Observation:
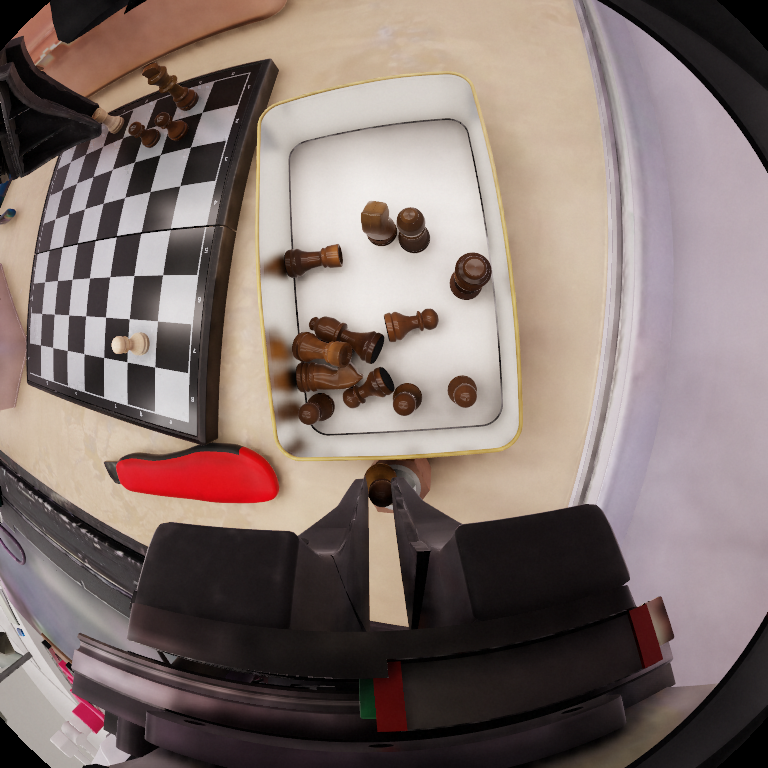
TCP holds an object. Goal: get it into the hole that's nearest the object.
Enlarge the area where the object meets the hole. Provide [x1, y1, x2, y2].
[300, 410, 440, 550]
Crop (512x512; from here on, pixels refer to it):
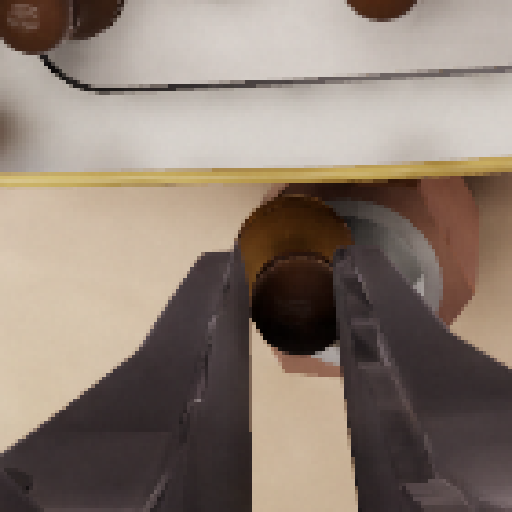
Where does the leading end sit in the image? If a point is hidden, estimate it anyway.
(293, 248)
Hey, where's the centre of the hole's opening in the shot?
(349, 285)
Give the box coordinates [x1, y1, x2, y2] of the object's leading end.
[235, 192, 351, 303]
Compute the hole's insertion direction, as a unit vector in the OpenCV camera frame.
[0.14, -0.13, 0.98]
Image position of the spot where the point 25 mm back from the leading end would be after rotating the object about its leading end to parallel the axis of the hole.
(260, 329)
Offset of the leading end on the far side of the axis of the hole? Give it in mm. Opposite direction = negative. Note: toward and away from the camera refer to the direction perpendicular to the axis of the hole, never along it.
-5.4
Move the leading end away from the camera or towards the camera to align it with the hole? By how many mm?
Away, 5.4 mm
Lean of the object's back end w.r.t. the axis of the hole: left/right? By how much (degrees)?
Right, 9 degrees
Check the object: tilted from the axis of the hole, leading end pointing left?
Yes
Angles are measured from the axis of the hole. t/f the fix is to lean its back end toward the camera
false
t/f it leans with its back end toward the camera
true
